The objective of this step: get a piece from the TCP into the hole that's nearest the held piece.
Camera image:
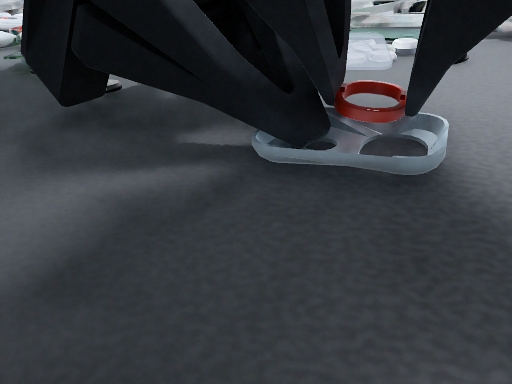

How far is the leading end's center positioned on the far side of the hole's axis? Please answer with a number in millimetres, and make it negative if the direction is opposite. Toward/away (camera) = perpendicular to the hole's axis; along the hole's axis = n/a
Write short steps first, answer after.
Leading end at (370, 106), hole at (350, 130)
Gap along the axis ≈ 2.5 mm
Pushed straight in, it lands at (370, 114)
Its miss has a component of 16.1 px away from the camera
Scale that way ≈ 1.13 px/mm
Offset = 16.1 / 1.13 = 14.2 mm
Answer: 14.2
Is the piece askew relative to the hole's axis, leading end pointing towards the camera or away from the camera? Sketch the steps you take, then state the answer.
Leading end at (370, 106)
10 mm back along its center line: (375, 74)
If it were straight, that would be at (372, 74)
The difference has a component of 0.2 px towards the camera
At about 0.86 px/mm, that's 0.2 / 0.86 = 0.2 mm
Its back end leans asin(0.2 / 10) = 1° that way, so its leading end points away from the camera
Answer: away
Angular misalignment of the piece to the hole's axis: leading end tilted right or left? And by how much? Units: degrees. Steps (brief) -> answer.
Leading end at (370, 106)
10 mm back along its center line: (375, 74)
If it were straight, that would be at (372, 74)
The difference has a component of 3.1 px right
At about 3.42 px/mm, that's 3.1 / 3.42 = 0.9 mm
Its back end leans asin(0.9 / 10) = 5° that way, so its leading end points left
Answer: left, 5°
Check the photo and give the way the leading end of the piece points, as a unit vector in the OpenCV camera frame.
[-0.03, 0.87, 0.50]
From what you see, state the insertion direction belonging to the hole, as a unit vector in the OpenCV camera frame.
[0.06, 0.89, 0.46]
